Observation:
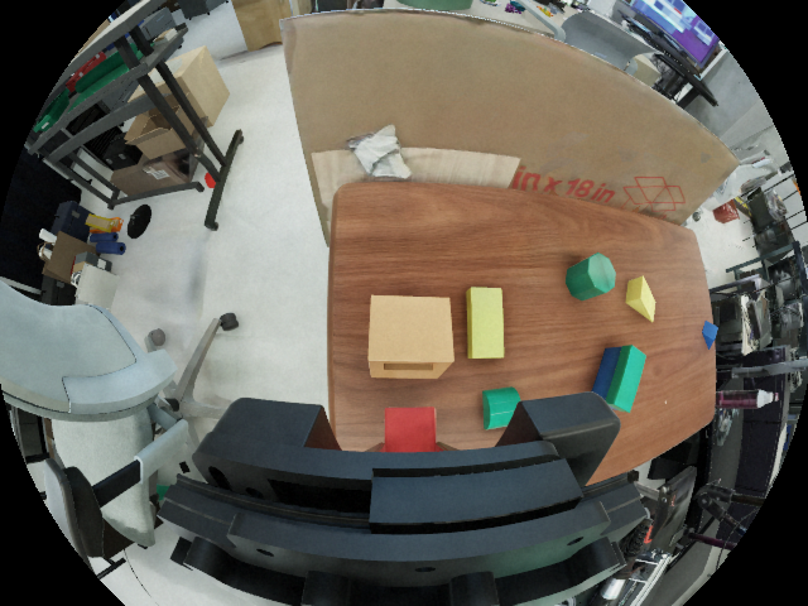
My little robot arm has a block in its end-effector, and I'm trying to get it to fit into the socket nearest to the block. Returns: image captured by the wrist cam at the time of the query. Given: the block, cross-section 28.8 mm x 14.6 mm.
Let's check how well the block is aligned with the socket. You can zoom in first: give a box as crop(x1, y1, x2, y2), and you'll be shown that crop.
crop(330, 350, 460, 480)
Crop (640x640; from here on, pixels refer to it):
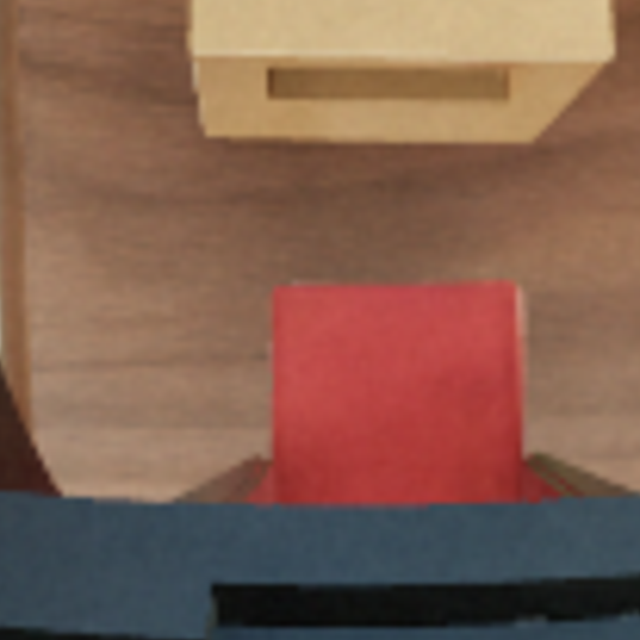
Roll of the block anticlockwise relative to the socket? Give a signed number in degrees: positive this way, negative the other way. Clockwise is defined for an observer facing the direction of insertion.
13
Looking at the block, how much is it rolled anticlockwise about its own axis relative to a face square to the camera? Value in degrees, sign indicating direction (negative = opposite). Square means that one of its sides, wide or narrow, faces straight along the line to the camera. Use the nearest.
7
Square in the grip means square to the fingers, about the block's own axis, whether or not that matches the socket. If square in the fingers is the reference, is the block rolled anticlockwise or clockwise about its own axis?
anticlockwise
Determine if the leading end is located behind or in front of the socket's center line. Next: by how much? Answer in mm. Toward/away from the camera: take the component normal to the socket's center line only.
Can't tell exactly from this view: probably between 5.0 mm in front and 9.0 mm behind. A closer look or another angle would help.
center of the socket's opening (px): (395, 85)
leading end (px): (400, 286)
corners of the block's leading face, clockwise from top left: (269, 284), (518, 278), (523, 286), (294, 291)
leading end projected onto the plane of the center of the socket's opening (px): (398, 86)
